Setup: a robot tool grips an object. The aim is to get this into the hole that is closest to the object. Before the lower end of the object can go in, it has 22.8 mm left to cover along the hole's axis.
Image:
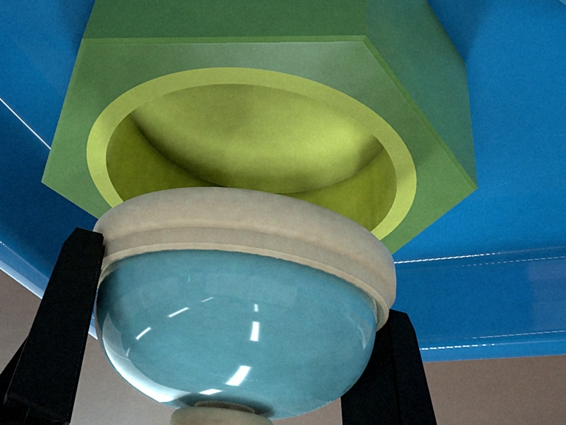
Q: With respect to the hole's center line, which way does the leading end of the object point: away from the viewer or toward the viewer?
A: Toward
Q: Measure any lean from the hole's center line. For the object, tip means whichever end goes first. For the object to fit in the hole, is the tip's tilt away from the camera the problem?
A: No
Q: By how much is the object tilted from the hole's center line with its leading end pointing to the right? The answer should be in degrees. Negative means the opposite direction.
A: 0
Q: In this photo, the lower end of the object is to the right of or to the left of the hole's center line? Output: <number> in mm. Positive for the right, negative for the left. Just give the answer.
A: +0.7
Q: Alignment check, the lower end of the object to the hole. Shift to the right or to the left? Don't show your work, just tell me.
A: Left
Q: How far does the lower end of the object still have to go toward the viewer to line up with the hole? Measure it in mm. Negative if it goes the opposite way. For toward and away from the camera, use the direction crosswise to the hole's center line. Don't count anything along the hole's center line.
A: -4.3
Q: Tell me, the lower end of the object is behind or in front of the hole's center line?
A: In front
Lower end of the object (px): [244, 258]
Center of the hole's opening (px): [251, 186]
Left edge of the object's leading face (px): [95, 239]
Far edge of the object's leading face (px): [238, 306]
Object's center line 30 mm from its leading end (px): [226, 393]
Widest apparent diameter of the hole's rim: 292 px
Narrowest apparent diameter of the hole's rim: 172 px
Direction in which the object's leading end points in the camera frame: [0.10, -0.89, 0.46]
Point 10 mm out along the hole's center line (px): [246, 220]
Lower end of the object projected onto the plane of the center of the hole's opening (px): [255, 177]
